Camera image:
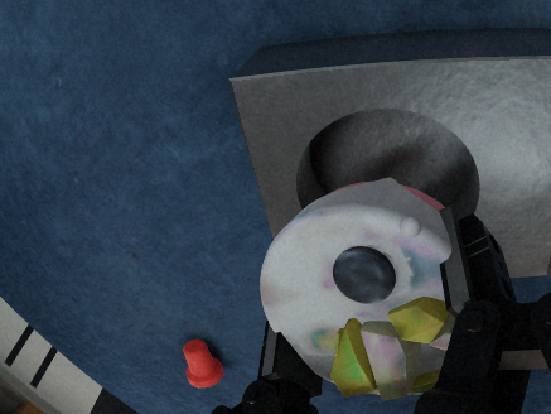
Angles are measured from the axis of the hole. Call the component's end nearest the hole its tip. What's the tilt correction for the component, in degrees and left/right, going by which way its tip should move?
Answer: 10° left

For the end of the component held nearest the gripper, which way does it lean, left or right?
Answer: left

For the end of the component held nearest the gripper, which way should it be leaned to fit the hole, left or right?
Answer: right

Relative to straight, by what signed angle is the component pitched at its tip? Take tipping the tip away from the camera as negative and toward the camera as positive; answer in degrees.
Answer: -14°

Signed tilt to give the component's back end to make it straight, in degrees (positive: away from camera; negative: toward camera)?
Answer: +14°

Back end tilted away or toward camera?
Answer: toward

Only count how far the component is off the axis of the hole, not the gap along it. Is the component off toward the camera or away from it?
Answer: away

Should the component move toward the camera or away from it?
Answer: toward

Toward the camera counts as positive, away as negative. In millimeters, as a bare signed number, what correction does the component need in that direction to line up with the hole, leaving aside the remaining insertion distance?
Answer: 15.3
